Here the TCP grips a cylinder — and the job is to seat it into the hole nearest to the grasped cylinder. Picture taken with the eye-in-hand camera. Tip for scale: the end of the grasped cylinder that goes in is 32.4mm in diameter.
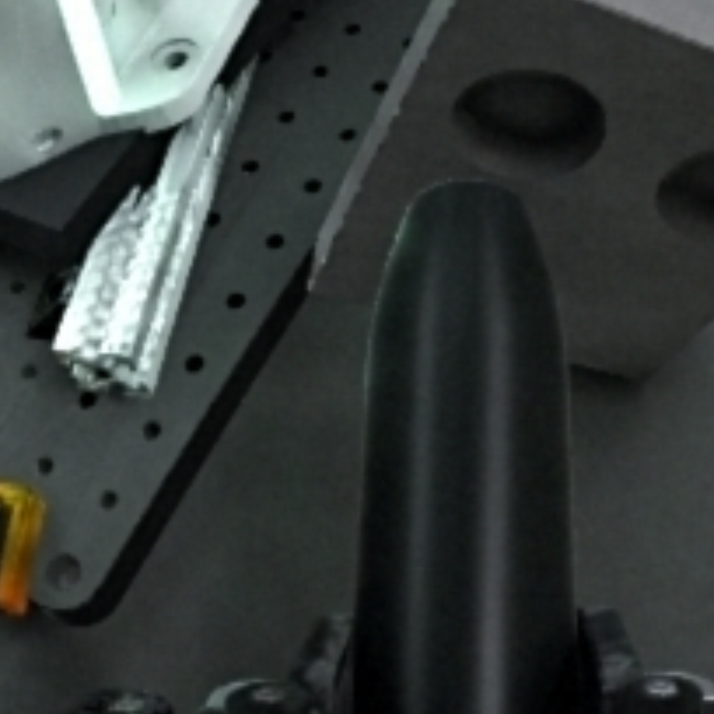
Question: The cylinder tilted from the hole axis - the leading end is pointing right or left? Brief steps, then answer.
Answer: Leading end at (467, 209)
50 mm back along its center line: (466, 434)
If it were straight, that would be at (450, 420)
The difference has a component of 16.8 px right
At about 5.43 px/mm, that's 16.8 / 5.43 = 3.1 mm
Its tail end leans asin(3.1 / 50) = 4° that way, so its leading end points left
So: Left

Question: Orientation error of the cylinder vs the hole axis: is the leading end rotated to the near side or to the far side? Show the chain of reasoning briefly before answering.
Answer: If it were straight, the cylinder would be seen about 50° from end-on
It's seen about 57° from end-on
Its tail end leans 57 - 50 = 7° to the far side, so its leading end points to the near side
So: Near side

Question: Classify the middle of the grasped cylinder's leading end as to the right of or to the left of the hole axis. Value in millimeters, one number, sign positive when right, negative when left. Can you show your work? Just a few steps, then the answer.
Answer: Leading end at (467, 209), hole at (527, 127)
Gap along the axis ≈ 25.3 mm
Pushed straight in, it lands at (474, 122)
Its miss has a component of 53.2 px left
Scale that way ≈ 4.46 px/mm
Offset = 53.2 / 4.46 = 11.9 mm
So: -11.9

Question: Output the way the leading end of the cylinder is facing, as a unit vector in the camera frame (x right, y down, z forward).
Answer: [0.01, -0.87, 0.49]

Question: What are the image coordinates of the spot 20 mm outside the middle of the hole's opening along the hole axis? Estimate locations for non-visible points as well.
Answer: (525, 194)
